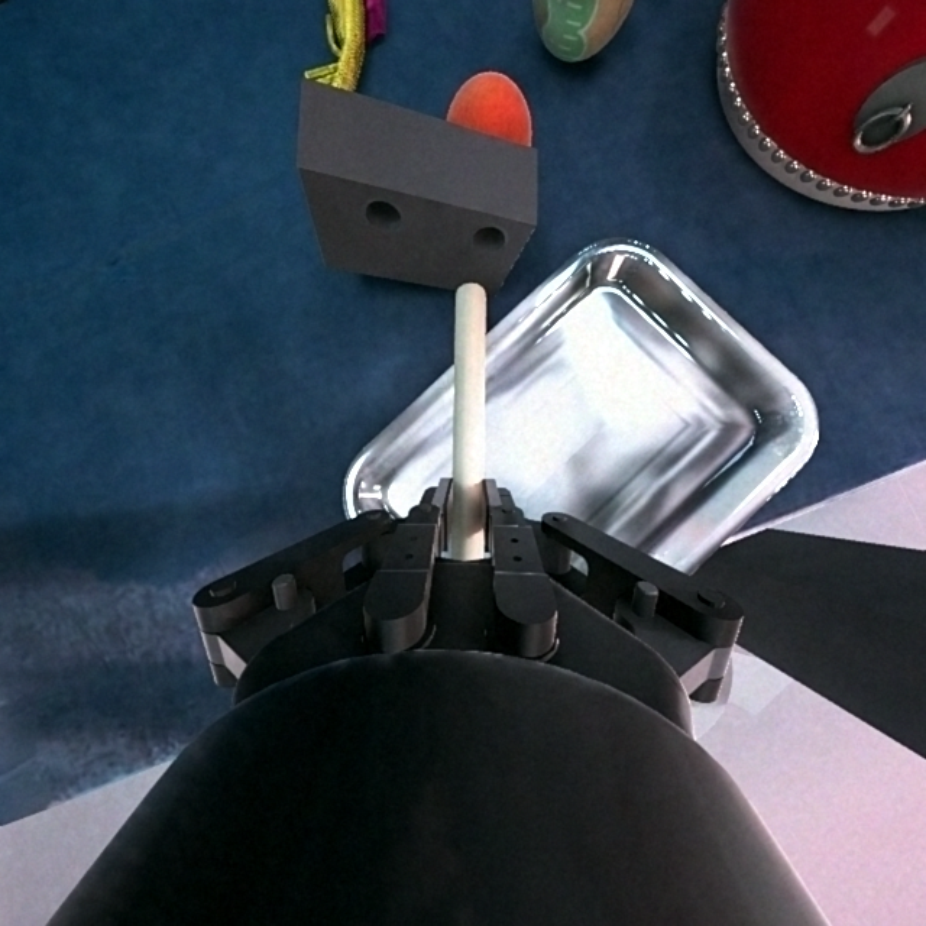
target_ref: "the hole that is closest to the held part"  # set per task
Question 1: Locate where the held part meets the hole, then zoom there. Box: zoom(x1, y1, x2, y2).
zoom(380, 150, 620, 390)
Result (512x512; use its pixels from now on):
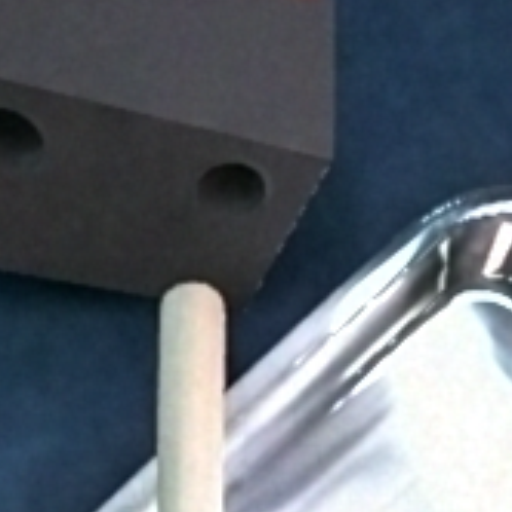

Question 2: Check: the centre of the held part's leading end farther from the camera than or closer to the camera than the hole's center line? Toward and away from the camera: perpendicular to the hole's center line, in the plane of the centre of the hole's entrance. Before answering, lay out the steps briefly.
Leading end at (192, 297), hole at (230, 191)
Gap along the axis ≈ 23.0 mm
Pushed straight in, it lands at (193, 214)
Its miss has a component of 22.2 px farther from the camera
Scale that way ≈ 3.02 px/mm
Offset = 22.2 / 3.02 = 7.4 mm
So: Farther

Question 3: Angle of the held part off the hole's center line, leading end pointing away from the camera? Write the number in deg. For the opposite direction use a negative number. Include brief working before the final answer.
If it were straight, the held part would be seen about 56° from end-on
It's seen about 55° from end-on
Its rear end leans 56 - 55 = 1° closer to the camera, so its leading end points farther from the camera
So: +1

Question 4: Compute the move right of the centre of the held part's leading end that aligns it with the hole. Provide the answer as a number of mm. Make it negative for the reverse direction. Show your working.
Leading end at (192, 297), hole at (230, 191)
Gap along the axis ≈ 23.0 mm
Pushed straight in, it lands at (193, 214)
Its miss has a component of 36.2 px left
Scale that way ≈ 3.88 px/mm
Offset = 36.2 / 3.88 = 9.3 mm
So: +9.3
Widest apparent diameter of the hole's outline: 69 px
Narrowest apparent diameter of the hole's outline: 55 px
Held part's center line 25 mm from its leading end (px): (191, 388)
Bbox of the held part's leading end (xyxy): [164, 277, 220, 315]
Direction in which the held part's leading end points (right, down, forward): [0.02, -0.99, 0.10]
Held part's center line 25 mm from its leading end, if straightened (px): (190, 389)
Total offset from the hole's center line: 11.9 mm
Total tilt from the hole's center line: 1°
